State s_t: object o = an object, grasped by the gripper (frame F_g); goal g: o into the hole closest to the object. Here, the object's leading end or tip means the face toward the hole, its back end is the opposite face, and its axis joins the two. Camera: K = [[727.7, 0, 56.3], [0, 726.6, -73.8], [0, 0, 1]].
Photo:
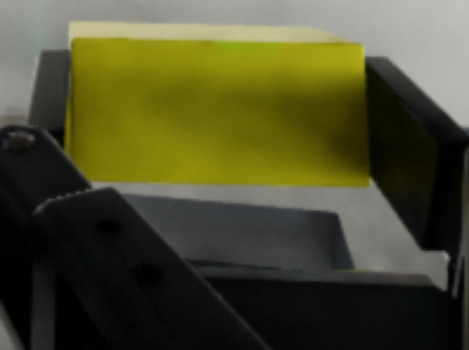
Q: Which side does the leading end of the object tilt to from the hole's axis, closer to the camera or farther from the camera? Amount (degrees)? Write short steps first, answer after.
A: If it were straight, the object would be seen about 56° from end-on
It's seen about 73° from end-on
Its back end leans 73 - 56 = 17° farther from the camera, so its leading end points closer to the camera
=> 17 degrees closer

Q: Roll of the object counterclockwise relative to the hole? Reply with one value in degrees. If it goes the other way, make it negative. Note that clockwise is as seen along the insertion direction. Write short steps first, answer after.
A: Across its leading end, its midline runs from [68, 160] to [345, 168]
Matched to the hole, that would run from [70, 154] to [351, 175]
So it's rolled about 9° counterclockwise
=> 9

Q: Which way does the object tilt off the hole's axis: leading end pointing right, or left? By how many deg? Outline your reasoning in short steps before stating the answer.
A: Leading end at [206, 164]
20 mm back along its center line: [207, 73]
If it were straight, that would be at [208, 83]
The difference has a component of 1.2 px left
At about 4.7 px/mm, that's 1.2 / 4.7 = 0.3 mm
Its back end leans asin(0.3 / 20) = 1° that way, so its leading end points right
=> 1 degree right

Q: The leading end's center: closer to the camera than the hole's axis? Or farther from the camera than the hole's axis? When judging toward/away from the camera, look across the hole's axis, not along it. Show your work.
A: Leading end at [206, 164], hole at [206, 243]
Gap along the axis ≈ 19.0 mm
Pushed straight in, it lands at [203, 236]
Its miss has a component of 6.3 px farther from the camera
Scale that way ≈ 3.0 px/mm
Offset = 6.3 / 3.0 = 2.1 mm
=> farther

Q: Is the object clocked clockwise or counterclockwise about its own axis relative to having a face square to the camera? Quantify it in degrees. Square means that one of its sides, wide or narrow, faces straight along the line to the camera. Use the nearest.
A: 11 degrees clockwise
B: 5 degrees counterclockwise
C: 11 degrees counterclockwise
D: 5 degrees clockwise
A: C
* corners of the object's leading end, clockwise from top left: [68, 142], [322, 149], [372, 190], [67, 182]
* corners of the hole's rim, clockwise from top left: [79, 189], [339, 212], [367, 311], [58, 277]
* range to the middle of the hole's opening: 18.2 cm
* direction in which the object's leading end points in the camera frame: [-0.02, 1.00, -0.02]
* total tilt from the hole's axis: 17 degrees
